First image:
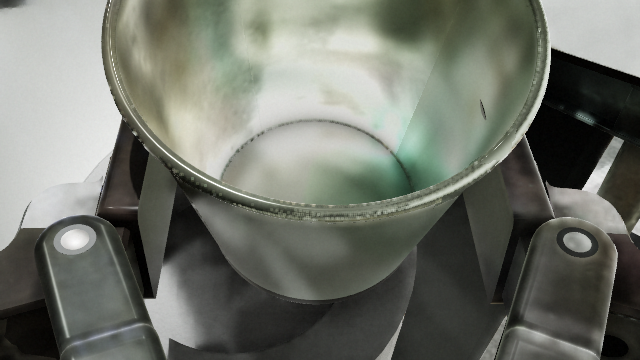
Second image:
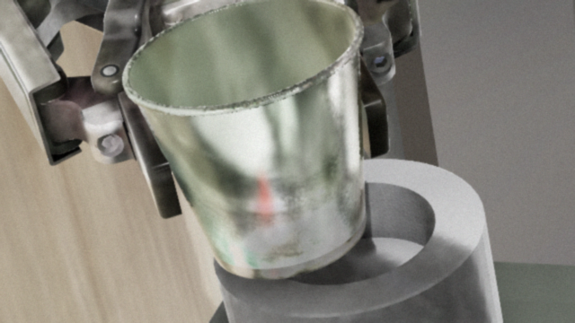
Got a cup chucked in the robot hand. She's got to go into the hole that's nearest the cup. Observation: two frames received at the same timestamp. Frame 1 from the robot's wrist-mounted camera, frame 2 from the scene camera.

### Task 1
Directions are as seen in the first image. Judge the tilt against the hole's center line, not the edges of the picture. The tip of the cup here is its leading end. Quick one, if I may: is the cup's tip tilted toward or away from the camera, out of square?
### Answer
Away
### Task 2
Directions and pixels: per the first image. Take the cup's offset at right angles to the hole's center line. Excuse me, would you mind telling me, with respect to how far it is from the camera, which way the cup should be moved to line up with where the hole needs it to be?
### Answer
Nearer the camera
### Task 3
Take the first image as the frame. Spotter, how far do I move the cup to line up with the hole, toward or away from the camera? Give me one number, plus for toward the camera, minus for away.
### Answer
+3.3 mm
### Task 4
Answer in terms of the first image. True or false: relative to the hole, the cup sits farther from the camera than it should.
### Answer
True
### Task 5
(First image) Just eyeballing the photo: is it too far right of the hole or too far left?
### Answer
It's too far right.
